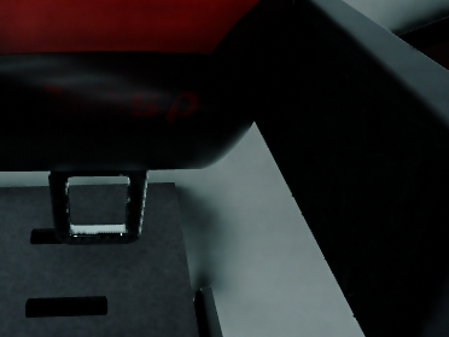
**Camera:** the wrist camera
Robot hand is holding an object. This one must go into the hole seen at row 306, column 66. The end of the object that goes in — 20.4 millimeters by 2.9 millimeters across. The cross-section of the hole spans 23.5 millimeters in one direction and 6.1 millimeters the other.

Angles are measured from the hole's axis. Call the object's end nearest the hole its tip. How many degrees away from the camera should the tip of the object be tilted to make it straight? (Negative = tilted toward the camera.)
-7°

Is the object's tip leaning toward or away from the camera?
It's leaning away from the camera.

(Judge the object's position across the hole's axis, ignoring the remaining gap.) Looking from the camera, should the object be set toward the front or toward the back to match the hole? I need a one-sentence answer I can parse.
It should be set toward the back.

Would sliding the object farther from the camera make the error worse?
No

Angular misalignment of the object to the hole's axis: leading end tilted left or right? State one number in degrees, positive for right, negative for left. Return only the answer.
-1

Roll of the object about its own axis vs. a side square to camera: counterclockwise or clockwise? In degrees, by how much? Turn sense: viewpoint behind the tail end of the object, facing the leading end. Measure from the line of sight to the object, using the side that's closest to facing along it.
counterclockwise, 1 deg
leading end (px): [97, 240]
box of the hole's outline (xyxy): [24, 295, 107, 317]
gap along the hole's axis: 32.6 mm
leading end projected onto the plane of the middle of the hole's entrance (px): [99, 307]
